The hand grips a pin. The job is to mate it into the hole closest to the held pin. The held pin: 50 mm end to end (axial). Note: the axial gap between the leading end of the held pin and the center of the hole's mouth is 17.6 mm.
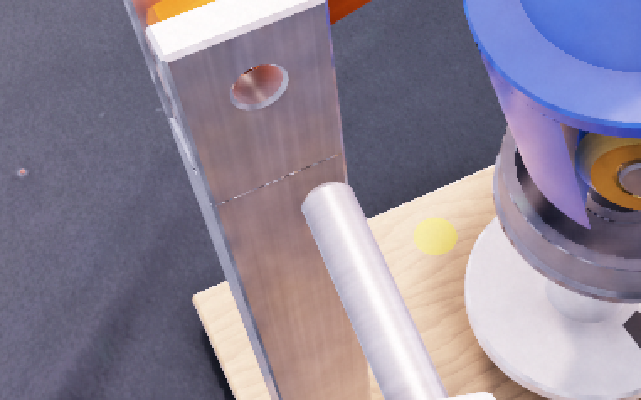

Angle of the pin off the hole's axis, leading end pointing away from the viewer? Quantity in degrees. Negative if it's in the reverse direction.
-4
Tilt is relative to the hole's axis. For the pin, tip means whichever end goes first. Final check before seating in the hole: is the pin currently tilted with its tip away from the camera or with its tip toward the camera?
It is tilted with its tip 4° toward the camera.
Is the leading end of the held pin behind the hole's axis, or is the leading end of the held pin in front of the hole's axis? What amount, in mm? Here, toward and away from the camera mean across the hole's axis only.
0.1 mm in front
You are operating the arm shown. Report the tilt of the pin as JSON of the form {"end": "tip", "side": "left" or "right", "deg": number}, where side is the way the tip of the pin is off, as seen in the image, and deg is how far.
{"end": "tip", "side": "right", "deg": 4}
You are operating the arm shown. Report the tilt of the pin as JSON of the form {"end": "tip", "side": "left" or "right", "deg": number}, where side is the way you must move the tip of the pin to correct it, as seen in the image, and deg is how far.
{"end": "tip", "side": "left", "deg": 4}
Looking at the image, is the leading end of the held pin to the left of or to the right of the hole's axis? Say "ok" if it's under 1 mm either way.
ok
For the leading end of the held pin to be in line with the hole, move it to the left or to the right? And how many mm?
0.7 mm left
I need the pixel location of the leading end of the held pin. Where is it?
(324, 193)
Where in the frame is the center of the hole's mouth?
(259, 86)
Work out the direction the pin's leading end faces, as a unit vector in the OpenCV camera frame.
[-0.38, -0.83, 0.40]
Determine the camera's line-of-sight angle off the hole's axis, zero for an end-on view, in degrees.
51
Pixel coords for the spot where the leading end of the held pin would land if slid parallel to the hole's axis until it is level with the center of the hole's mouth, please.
(264, 83)
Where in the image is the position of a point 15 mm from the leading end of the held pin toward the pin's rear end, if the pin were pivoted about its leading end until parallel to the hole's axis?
(383, 301)
